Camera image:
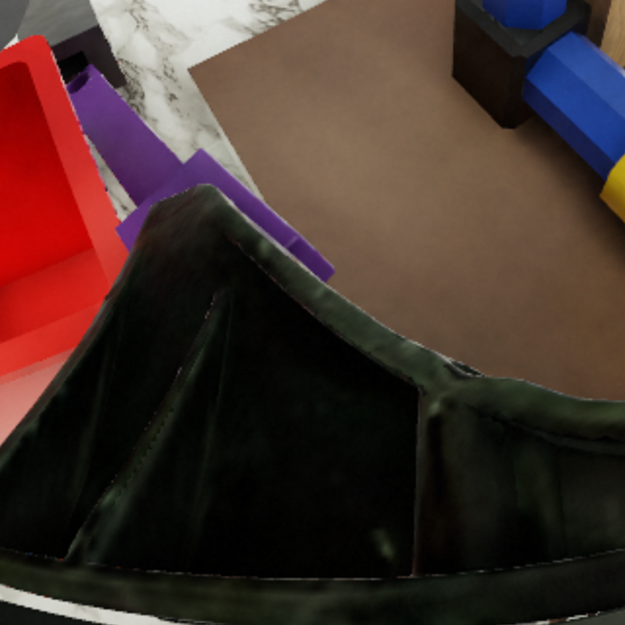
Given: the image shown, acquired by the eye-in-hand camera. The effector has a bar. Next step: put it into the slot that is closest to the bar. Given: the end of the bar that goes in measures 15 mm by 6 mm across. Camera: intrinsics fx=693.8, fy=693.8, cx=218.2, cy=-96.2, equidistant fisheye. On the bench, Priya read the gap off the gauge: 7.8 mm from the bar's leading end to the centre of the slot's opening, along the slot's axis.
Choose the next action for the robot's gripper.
Tilt the bar's tail end 8.2 deg left and 5.0 deg away from the camera, pivoting on its leading end. Roll it 15.3 deg clockwise, as seen from its tail end. Shift the bar 2.9 mm left and 2.1 mm towards the camera. Then push it straight in.

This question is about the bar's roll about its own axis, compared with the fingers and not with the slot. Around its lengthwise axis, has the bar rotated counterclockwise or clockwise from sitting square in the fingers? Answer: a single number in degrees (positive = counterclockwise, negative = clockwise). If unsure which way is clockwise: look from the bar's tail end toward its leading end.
-1.4

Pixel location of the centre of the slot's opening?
(65, 68)

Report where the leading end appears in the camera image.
(78, 81)

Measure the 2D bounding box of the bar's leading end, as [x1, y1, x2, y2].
[59, 63, 96, 99]

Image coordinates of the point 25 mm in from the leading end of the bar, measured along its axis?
(97, 106)

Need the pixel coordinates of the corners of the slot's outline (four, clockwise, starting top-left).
(40, 69), (82, 50), (91, 67), (49, 86)

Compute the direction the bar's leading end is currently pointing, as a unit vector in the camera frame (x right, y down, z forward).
[-0.42, -0.07, 0.90]

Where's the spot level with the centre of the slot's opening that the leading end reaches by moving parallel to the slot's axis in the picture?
(75, 71)

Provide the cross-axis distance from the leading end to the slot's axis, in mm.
3.6
